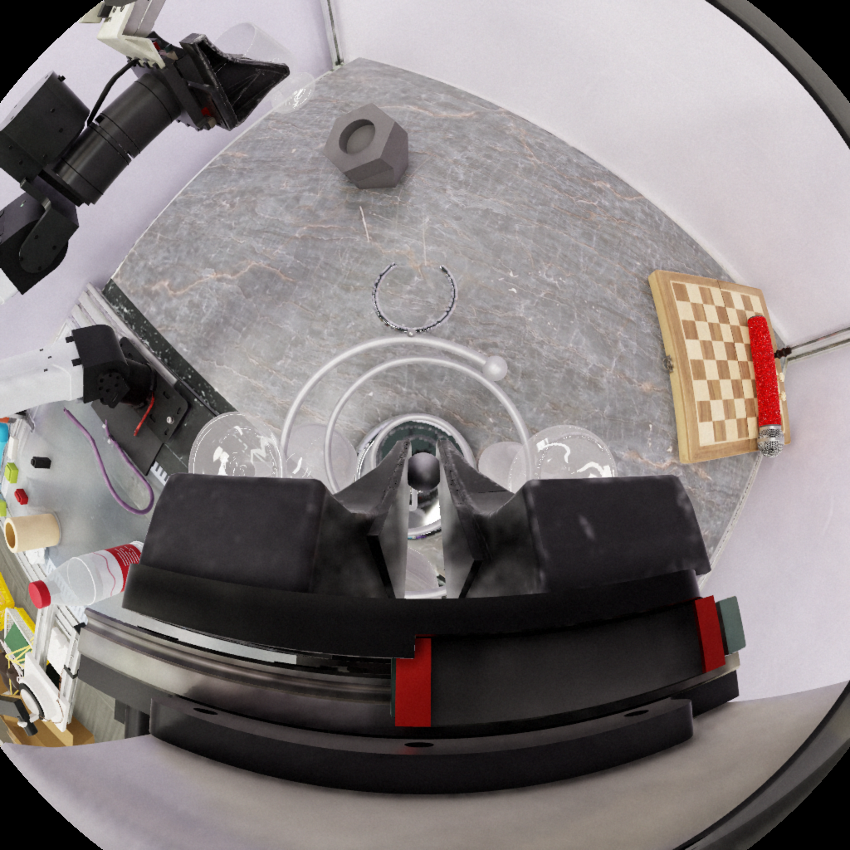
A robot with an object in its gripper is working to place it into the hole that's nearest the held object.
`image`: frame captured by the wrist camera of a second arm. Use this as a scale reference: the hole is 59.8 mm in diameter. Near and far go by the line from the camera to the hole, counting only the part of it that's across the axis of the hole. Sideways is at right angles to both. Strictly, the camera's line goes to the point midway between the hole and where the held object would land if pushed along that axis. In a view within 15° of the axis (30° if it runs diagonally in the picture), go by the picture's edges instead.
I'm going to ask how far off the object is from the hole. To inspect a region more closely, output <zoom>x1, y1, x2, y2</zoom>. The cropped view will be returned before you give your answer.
<zoom>200, 0, 450, 250</zoom>
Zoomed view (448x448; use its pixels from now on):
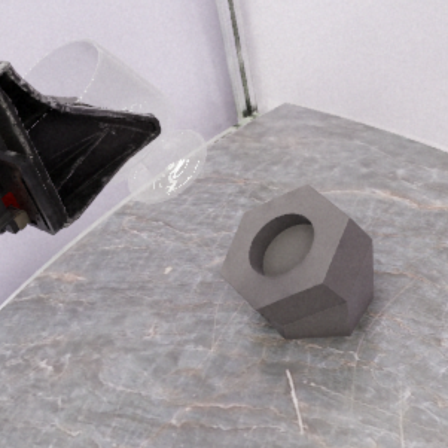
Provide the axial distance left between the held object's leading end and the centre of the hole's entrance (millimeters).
142 mm
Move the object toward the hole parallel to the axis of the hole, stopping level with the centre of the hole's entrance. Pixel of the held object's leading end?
(286, 246)
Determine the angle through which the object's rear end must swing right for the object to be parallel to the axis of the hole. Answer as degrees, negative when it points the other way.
-2
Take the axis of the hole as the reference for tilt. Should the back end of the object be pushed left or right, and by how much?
Left, 2°
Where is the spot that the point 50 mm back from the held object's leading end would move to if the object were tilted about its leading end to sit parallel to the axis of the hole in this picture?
(113, 134)
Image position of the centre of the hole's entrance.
(280, 244)
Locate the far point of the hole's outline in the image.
(259, 229)
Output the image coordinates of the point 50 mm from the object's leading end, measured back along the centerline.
(120, 134)
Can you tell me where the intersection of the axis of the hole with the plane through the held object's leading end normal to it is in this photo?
(162, 165)
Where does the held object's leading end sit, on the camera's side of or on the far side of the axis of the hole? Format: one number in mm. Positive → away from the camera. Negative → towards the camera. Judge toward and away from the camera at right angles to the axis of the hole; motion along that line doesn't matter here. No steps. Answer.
-7
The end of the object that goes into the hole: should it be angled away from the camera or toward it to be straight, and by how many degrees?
Toward the camera, 7°
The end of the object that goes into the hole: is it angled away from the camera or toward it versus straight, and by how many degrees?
Away from the camera, 7°
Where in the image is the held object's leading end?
(168, 167)
